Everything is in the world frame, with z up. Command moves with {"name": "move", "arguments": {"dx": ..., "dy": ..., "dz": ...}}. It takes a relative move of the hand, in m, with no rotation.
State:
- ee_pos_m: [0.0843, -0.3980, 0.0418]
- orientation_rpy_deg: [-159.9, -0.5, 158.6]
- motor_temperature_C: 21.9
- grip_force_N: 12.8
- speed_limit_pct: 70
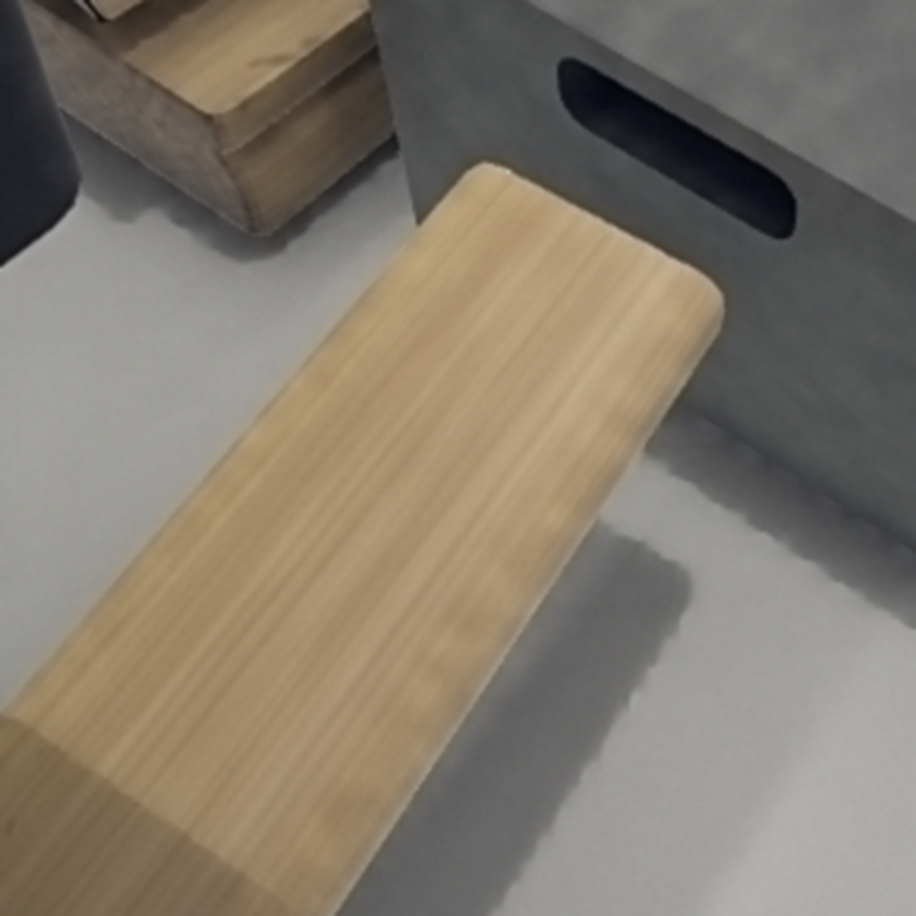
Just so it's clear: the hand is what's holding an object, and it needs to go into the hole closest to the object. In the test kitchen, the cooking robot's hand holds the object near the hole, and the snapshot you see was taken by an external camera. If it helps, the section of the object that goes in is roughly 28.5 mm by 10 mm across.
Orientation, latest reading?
[-159.9, -0.5, 158.6]

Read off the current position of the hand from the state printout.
[0.0843, -0.3980, 0.0418]

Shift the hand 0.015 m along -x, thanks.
{"name": "move", "arguments": {"dx": -0.0150, "dy": 0.0000, "dz": 0.0000}}
